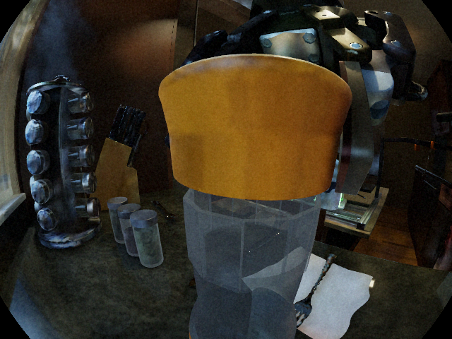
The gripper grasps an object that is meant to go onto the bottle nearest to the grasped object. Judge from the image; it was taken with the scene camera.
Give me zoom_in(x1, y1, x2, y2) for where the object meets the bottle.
zoom_in(130, 0, 400, 270)
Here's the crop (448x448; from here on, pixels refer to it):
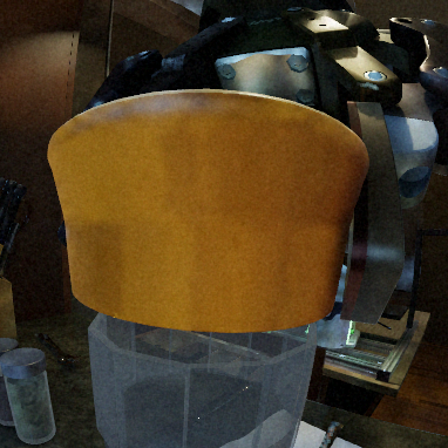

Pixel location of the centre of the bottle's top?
(204, 319)

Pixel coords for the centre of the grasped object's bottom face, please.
(203, 288)

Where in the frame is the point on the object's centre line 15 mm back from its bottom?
(206, 202)

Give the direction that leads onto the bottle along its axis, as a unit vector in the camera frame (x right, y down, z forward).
[0.00, 0.99, 0.16]

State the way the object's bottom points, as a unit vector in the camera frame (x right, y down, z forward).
[-0.02, 0.98, 0.20]

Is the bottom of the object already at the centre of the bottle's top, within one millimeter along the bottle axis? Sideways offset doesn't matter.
no

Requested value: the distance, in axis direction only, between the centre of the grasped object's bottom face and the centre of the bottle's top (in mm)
5.6

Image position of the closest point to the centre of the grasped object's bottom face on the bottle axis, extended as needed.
(205, 288)

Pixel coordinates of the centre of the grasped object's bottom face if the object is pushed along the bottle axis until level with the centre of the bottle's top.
(202, 319)

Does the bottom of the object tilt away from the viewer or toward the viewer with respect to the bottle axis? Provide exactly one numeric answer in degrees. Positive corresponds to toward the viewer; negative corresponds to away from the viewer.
-2

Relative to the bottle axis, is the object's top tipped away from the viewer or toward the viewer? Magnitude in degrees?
2 degrees toward

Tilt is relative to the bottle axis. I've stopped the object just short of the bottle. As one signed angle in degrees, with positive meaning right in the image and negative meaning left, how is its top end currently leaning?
2°

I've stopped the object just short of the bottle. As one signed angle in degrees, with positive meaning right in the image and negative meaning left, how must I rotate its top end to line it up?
-2°

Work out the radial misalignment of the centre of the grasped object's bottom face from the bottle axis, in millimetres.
0.3
